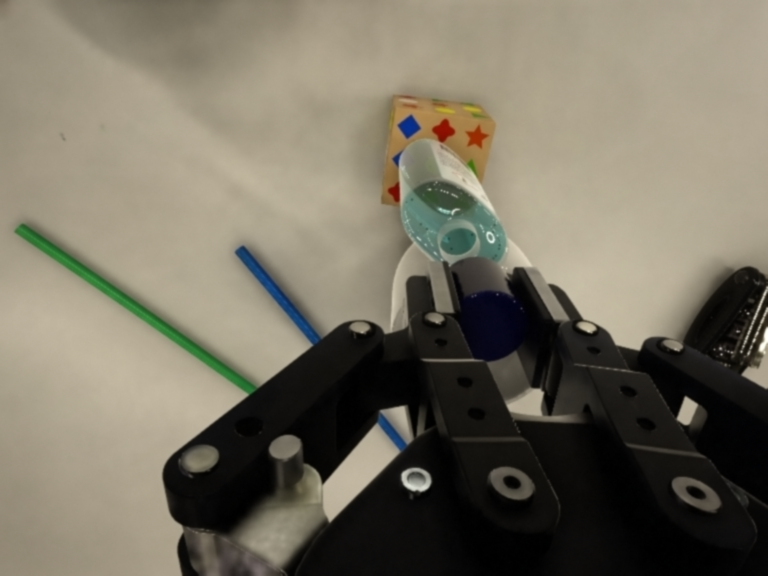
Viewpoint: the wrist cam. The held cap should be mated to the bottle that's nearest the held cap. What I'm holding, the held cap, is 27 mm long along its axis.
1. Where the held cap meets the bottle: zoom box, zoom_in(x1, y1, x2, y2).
zoom_in(370, 160, 550, 340)
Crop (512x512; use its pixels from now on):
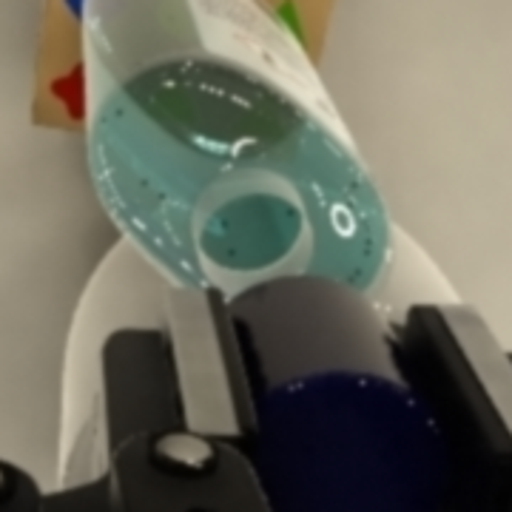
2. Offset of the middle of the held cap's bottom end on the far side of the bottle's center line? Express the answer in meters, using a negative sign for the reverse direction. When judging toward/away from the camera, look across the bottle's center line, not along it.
+0.0061
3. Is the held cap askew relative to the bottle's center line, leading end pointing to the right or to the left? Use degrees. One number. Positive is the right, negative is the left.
-1
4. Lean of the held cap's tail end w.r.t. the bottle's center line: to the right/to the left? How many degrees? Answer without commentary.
right, 1°
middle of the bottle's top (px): (248, 221)
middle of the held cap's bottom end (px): (293, 365)
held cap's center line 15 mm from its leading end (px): (314, 426)
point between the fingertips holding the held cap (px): (297, 376)
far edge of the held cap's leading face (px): (319, 447)
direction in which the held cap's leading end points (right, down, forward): [0.00, -0.45, 0.89]
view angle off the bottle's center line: 23°
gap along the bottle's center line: 0.0323 m
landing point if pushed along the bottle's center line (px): (260, 259)
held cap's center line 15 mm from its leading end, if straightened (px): (313, 427)
